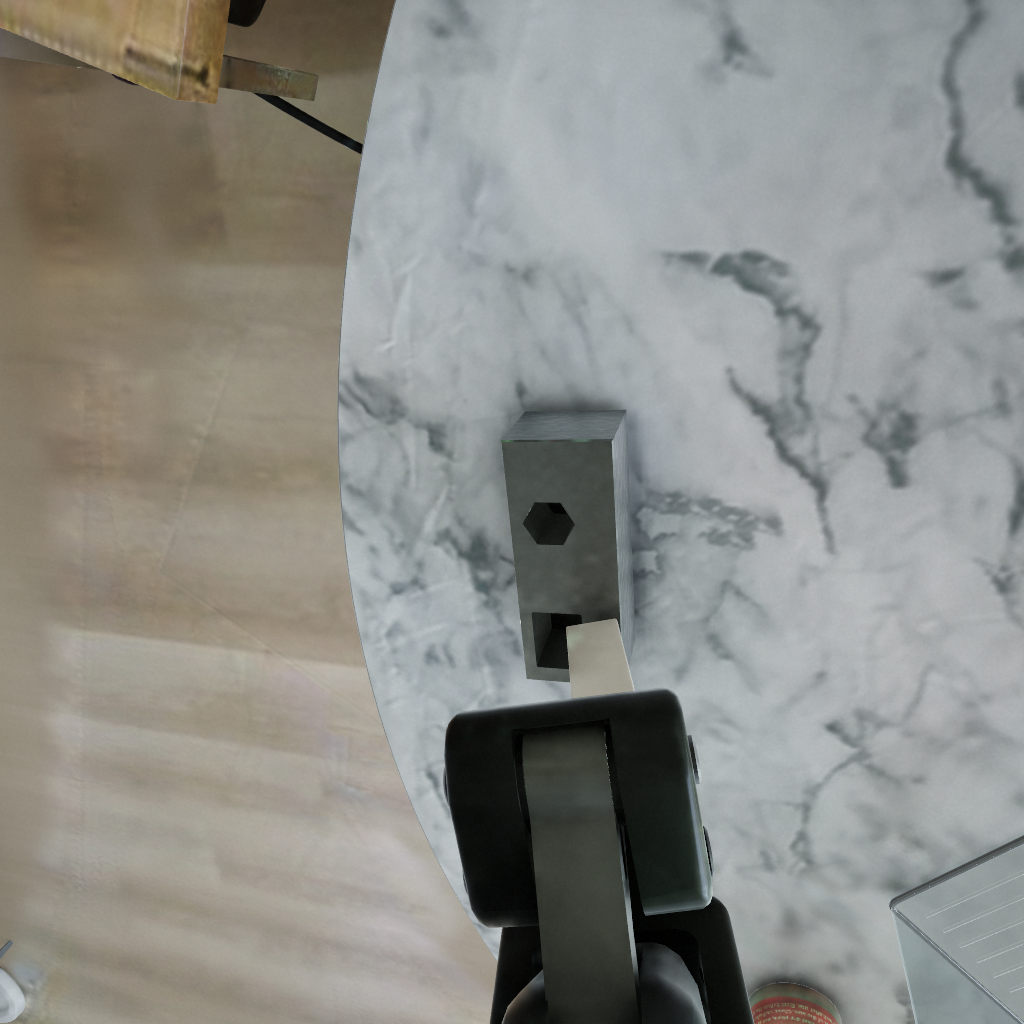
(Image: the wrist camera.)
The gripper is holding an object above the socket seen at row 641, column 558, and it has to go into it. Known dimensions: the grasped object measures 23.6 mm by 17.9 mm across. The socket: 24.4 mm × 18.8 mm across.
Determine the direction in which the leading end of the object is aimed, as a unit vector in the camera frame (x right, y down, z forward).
[0.04, -0.21, 0.98]
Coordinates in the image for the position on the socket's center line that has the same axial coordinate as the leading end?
(551, 660)
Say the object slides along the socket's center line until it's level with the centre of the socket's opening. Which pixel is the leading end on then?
(602, 633)
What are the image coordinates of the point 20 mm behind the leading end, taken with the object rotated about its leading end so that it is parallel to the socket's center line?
(586, 687)
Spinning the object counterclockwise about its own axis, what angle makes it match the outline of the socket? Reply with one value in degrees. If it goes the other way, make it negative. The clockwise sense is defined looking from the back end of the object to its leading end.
-7
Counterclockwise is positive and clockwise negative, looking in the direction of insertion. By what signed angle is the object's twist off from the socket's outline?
+7°
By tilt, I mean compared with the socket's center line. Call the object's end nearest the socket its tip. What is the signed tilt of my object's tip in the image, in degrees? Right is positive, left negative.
-9°
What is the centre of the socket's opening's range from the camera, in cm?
29.3 cm
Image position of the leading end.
(596, 653)
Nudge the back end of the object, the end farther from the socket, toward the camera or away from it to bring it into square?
Away from it
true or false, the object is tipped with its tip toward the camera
false
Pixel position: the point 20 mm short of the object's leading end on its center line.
(600, 676)
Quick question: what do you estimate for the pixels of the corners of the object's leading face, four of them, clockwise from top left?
(565, 625), (616, 617), (627, 679), (577, 687)
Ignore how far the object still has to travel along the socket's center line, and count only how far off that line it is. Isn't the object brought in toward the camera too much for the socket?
Yes
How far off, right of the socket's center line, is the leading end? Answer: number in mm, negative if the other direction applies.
14.3
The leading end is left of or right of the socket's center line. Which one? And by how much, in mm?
14.3 mm right
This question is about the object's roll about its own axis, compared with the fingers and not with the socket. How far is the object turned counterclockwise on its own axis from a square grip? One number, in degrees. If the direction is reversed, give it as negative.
1
